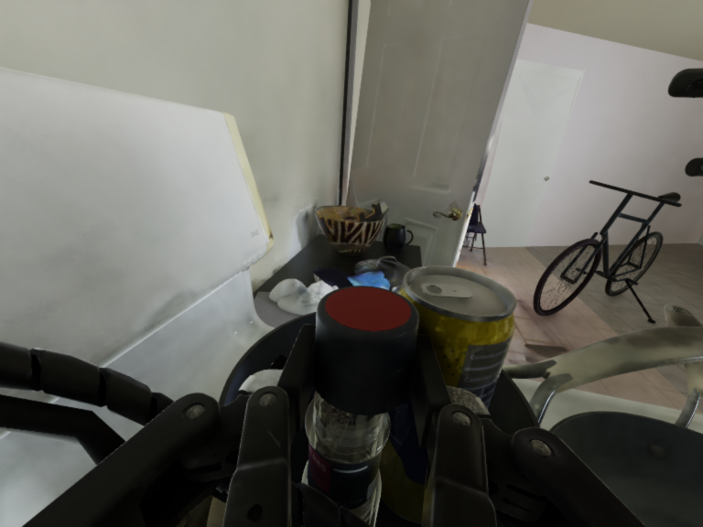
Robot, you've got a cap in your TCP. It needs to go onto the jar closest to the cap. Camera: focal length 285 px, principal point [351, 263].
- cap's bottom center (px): [361, 373]
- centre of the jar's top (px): [349, 397]
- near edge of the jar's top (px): [345, 430]
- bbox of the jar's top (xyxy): [313, 371, 385, 430]
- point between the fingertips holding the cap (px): [363, 346]
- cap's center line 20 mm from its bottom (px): [365, 335]
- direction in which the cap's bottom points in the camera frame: [-0.06, 0.93, 0.36]
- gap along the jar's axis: 15 mm
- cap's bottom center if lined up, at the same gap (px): [352, 371]
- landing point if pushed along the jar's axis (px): [359, 398]
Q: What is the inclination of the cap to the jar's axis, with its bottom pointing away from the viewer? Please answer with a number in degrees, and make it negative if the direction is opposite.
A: -1
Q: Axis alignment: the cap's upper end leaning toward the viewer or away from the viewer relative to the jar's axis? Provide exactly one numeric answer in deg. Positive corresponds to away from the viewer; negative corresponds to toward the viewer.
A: 1
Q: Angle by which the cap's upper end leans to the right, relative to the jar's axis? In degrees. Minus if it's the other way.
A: -1
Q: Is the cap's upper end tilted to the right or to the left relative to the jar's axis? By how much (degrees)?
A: 1 degree left
